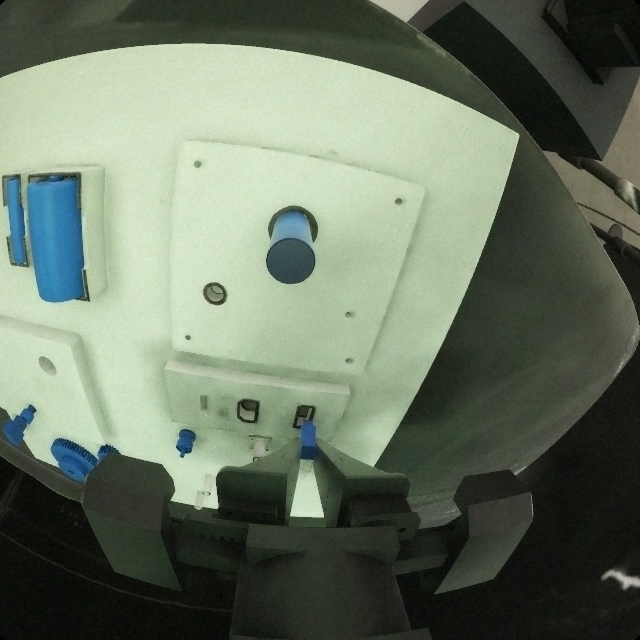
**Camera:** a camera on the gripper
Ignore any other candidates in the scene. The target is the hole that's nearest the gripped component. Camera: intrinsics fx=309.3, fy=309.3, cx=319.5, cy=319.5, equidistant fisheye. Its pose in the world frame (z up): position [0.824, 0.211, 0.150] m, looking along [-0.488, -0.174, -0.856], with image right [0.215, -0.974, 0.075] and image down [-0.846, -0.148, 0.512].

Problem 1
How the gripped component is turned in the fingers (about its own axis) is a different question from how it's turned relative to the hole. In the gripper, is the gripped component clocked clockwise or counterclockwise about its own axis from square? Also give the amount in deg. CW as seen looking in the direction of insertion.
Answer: 0 deg
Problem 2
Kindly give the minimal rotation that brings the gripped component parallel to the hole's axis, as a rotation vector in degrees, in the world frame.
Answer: [5, -23, 0]
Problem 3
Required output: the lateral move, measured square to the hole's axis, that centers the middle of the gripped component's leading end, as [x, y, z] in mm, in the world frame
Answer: [9.3, 3.3, 0.0]
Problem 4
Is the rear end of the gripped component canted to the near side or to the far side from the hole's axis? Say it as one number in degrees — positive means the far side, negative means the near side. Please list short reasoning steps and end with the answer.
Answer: If it were straight, the gripped component would be seen about 52° from end-on
It's seen about 28° from end-on
Its rear end leans 52 - 28 = 24° to the near side, so its leading end points to the far side
So: -24
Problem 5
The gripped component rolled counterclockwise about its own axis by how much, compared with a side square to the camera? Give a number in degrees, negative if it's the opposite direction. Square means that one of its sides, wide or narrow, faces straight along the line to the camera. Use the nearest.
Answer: -7
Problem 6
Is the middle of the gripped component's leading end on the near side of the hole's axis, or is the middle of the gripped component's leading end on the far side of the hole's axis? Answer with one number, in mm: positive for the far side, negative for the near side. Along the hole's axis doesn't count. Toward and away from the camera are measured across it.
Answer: 9.8
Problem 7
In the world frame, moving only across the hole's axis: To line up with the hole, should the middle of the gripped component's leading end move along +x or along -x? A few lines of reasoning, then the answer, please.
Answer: Move right ≈ -1.1 mm, along [0.22, -0.98, 0.00]
Move to the far side ≈ -9.8 mm, along [-0.98, -0.22, 0.00]
x: -1.1 × 0.22 + -9.8 × -0.98 = 9.4 mm
So: +x
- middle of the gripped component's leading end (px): (306, 432)
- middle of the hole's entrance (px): (304, 417)
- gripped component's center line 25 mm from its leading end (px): (307, 451)
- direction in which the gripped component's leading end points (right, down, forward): [-0.07, -0.13, 0.99]
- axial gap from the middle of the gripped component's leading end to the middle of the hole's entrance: 4.5 mm
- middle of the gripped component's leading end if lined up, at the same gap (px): (304, 422)
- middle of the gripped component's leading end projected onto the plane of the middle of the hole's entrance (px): (306, 426)
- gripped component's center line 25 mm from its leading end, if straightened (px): (308, 463)
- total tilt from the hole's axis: 23 deg
